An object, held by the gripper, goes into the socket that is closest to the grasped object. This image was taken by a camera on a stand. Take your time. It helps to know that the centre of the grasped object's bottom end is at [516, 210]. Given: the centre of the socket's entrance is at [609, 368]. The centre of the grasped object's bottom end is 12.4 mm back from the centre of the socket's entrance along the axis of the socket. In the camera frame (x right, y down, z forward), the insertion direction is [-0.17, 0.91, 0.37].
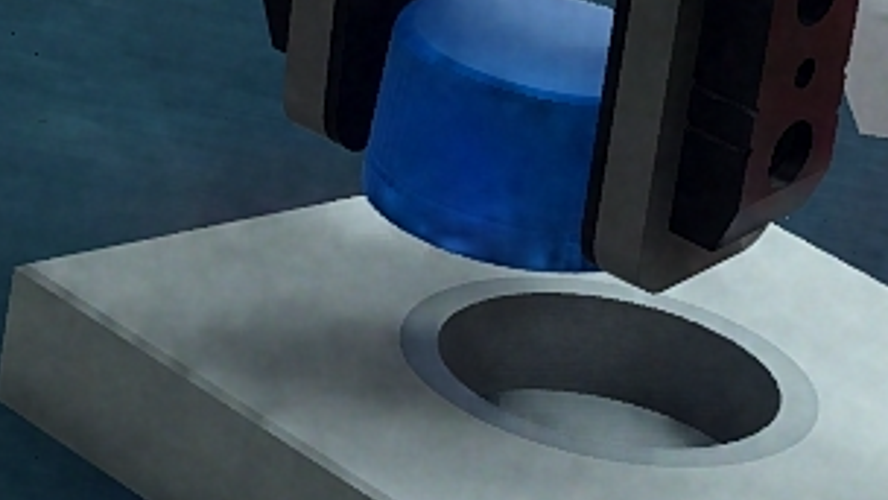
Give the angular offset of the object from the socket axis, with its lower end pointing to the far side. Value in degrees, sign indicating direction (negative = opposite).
-0.4

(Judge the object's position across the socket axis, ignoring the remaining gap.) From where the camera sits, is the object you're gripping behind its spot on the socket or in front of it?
Behind

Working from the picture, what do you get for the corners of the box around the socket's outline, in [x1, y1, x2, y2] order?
[437, 292, 781, 448]

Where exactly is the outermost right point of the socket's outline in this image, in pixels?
[782, 402]

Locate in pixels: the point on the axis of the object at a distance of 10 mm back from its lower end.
[536, 112]

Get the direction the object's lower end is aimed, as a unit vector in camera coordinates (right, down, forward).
[-0.18, 0.91, 0.37]

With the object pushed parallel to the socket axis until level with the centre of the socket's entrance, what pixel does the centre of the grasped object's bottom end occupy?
[493, 330]

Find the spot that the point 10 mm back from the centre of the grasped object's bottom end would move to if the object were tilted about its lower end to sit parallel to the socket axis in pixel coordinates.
[535, 112]

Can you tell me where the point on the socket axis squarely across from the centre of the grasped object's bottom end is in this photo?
[633, 248]

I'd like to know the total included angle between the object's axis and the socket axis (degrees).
0.6
